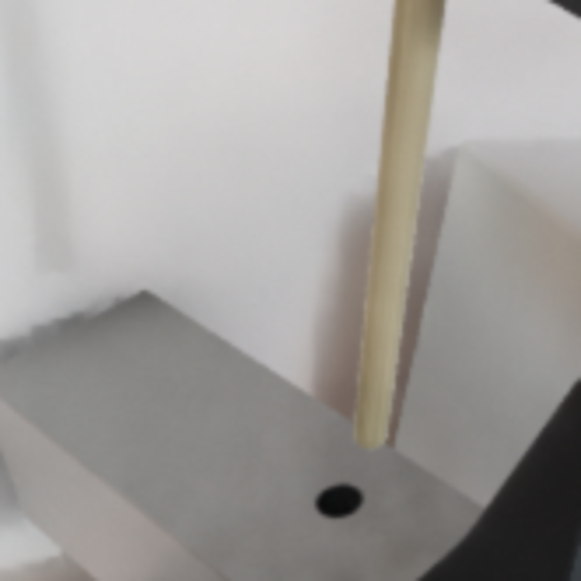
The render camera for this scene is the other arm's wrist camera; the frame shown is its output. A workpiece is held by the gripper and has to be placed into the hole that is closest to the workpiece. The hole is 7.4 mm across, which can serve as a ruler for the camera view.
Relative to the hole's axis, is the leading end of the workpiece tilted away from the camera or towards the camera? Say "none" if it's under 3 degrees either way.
Away

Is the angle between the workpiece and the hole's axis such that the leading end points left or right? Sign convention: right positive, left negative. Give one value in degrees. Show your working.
Leading end at (369, 440)
50 mm back along its center line: (397, 199)
If it were straight, that would be at (332, 189)
The difference has a component of 61.1 px right
At about 6.88 px/mm, that's 61.1 / 6.88 = 8.9 mm
Its tail end leans asin(8.9 / 50) = 10° that way, so its leading end points left
So: -10

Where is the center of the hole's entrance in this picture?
(339, 500)

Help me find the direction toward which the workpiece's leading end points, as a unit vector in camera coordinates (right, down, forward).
[-0.19, 0.79, 0.58]

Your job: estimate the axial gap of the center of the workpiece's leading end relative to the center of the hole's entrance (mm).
11.6 mm

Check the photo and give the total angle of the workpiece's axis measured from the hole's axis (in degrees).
11 degrees
